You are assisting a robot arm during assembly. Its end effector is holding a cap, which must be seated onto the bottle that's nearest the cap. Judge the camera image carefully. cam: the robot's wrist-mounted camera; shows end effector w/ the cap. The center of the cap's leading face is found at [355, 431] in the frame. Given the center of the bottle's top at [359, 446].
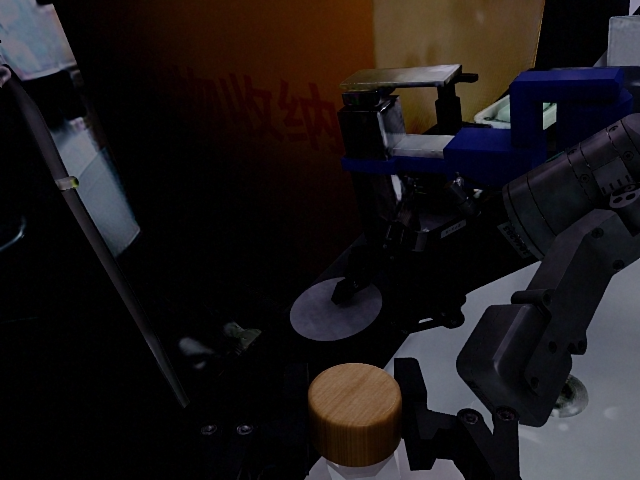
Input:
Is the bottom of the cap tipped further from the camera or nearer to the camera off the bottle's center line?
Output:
nearer
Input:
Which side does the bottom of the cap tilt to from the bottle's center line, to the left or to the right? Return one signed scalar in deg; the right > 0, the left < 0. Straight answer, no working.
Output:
-11.8
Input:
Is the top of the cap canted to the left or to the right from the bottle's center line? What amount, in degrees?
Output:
right, 11.8°
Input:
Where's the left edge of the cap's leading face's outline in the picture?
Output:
[310, 438]
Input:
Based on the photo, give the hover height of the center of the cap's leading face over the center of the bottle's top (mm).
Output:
8.3 mm
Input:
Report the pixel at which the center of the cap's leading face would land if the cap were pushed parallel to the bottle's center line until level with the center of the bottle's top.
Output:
[360, 446]
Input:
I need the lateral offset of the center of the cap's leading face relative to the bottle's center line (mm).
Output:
0.4 mm
